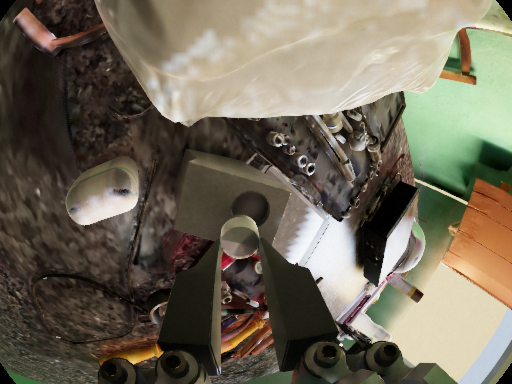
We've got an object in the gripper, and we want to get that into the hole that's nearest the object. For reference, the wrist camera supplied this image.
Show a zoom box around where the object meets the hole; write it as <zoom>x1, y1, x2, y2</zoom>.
<zoom>180, 150, 300, 270</zoom>
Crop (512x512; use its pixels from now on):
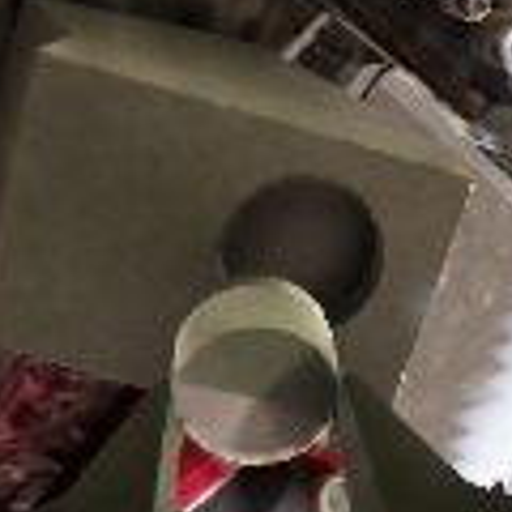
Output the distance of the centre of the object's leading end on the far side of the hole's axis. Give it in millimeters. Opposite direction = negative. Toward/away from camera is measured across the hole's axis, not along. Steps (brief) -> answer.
Leading end at (253, 344), hole at (301, 257)
Gap along the axis ≈ 18.5 mm
Pushed straight in, it lands at (252, 290)
Its miss has a component of 27.6 px away from the camera
Scale that way ≈ 6.91 px/mm
Offset = 27.6 / 6.91 = 4.0 mm
So: 4.0
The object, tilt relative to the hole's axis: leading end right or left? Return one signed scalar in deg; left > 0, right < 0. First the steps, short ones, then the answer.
Leading end at (253, 344)
10 mm back along its center line: (256, 386)
If it were straight, that would be at (254, 381)
The difference has a component of 1.0 px right
At about 9.26 px/mm, that's 1.0 / 9.26 = 0.1 mm
Its rear end leans asin(0.1 / 10) = 1° that way, so its leading end points left
So: 1
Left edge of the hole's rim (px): (217, 265)
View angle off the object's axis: 28 degrees
